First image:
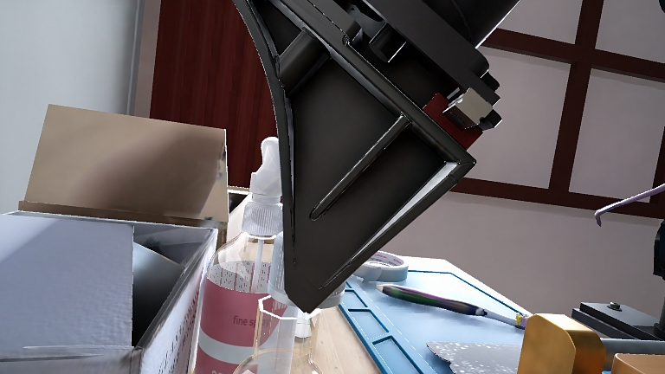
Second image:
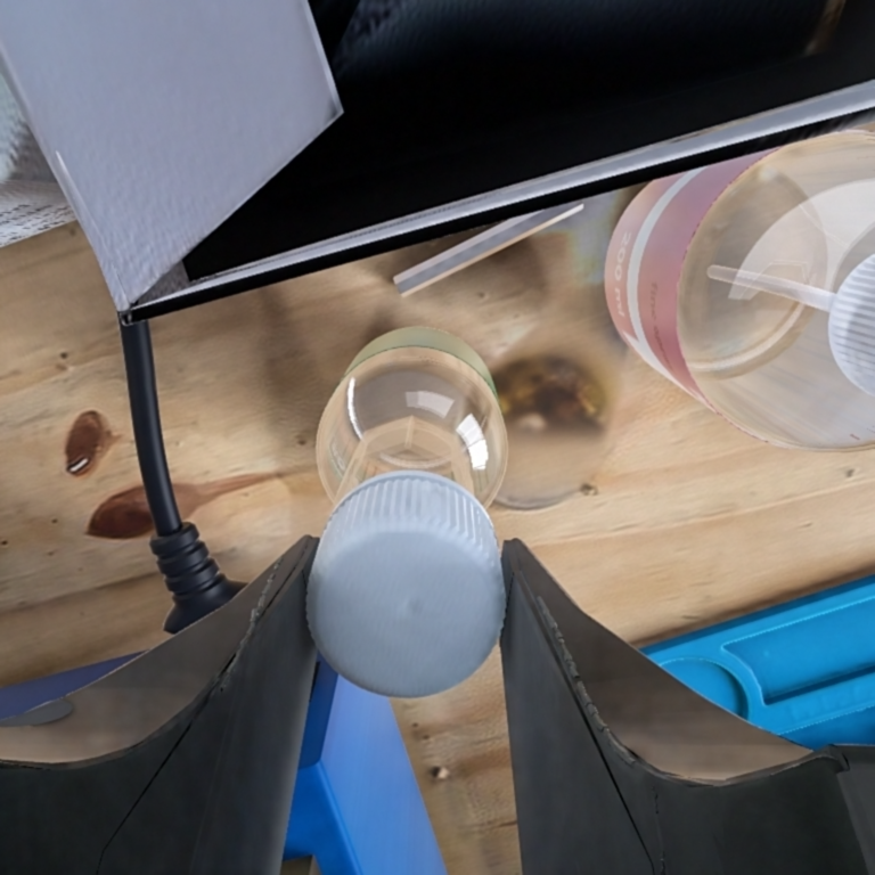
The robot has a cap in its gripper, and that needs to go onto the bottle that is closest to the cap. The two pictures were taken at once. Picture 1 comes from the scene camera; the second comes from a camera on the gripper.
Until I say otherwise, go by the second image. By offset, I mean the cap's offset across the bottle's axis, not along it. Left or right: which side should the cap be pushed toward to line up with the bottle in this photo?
left
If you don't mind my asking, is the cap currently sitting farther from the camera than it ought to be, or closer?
farther
